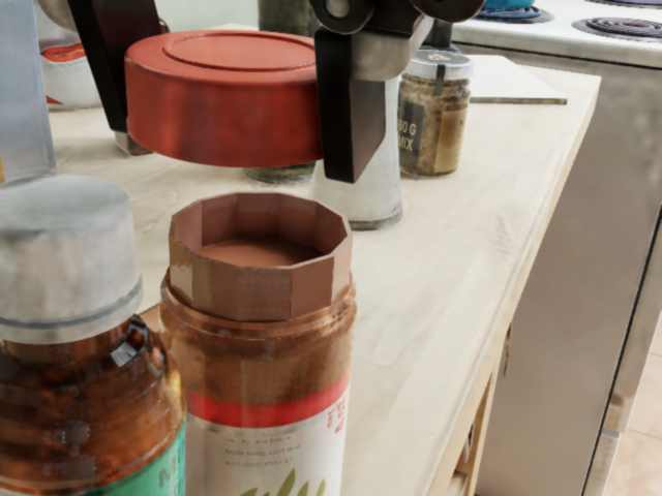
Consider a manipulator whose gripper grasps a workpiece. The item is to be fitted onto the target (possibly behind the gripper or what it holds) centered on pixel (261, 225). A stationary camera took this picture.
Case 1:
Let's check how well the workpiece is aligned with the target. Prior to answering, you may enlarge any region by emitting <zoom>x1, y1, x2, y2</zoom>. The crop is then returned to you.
<zoom>80, 40, 430, 390</zoom>
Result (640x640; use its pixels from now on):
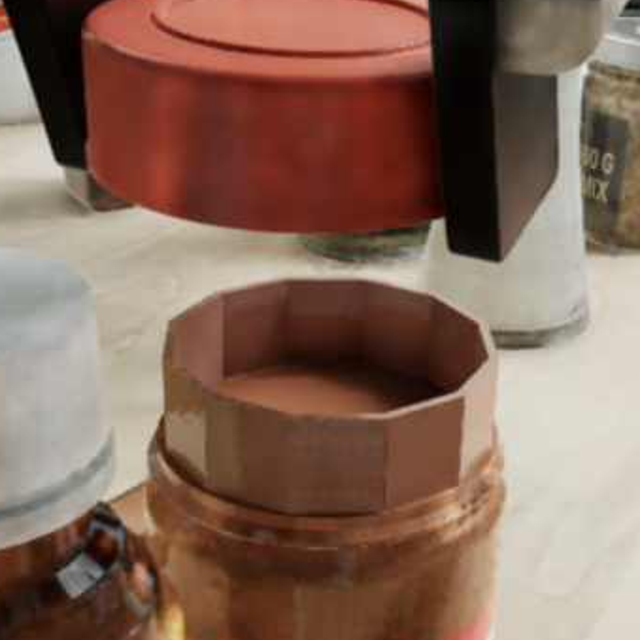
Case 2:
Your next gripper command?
Shift the workpiece 4.9 mm right and 2.5 mm farther from the camera. Then guide it straight on.
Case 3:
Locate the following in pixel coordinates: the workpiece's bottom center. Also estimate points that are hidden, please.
(299, 160)
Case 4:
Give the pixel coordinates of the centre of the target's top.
(332, 339)
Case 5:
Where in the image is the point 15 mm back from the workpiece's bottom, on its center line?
(300, 49)
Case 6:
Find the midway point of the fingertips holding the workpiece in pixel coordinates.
(305, 195)
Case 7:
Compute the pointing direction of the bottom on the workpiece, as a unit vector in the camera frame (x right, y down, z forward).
[-0.07, 0.88, 0.46]
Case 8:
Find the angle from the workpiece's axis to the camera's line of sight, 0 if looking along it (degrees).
71°
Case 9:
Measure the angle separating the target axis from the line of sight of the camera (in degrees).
65°
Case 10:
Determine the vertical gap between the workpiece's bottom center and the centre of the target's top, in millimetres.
28.0 mm
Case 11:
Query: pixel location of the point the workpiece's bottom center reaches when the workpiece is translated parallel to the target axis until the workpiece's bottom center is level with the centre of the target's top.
(299, 346)
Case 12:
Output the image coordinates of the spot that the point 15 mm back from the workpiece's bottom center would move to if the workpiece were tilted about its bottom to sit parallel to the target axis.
(300, 49)
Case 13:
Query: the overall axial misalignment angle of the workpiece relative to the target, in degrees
1°
